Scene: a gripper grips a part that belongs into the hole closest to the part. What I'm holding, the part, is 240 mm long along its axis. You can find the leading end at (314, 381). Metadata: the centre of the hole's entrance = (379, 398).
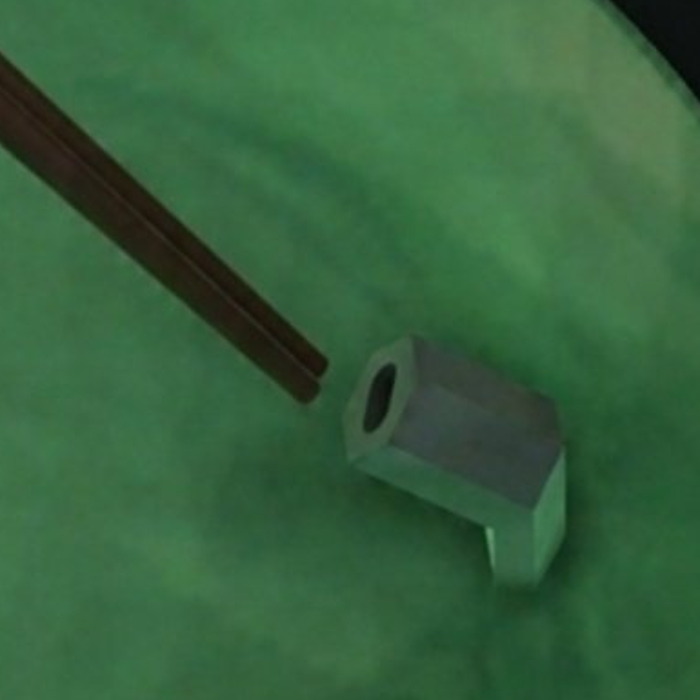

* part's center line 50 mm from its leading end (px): (69, 161)
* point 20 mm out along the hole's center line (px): (250, 337)
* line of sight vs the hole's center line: 65.4 degrees
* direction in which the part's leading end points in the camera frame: [0.60, 0.53, 0.60]
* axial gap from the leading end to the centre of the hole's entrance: 7.8 mm
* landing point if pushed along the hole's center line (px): (364, 404)
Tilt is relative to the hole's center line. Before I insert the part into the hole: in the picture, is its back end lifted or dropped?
Lifted
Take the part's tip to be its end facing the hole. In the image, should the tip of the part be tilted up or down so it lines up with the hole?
up
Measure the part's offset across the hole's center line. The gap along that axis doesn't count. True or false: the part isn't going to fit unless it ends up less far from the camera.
True
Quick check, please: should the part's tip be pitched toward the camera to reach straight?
Yes
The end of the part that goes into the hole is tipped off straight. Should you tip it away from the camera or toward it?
toward
